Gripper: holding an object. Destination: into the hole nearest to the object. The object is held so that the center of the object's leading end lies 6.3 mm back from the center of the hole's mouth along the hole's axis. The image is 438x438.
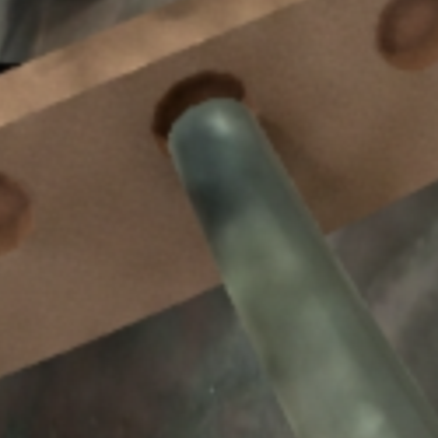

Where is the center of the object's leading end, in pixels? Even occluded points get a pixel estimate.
(210,131)
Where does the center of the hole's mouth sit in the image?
(205,120)
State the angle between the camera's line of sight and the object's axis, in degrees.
45.7°
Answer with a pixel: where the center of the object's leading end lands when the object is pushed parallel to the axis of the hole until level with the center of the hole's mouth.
(205,121)
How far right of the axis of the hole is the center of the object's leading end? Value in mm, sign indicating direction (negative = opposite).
-0.1
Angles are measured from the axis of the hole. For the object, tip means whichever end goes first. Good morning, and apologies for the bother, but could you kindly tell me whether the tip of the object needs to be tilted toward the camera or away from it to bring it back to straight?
Away
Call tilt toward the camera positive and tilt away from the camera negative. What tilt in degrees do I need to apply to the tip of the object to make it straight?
-10.8°
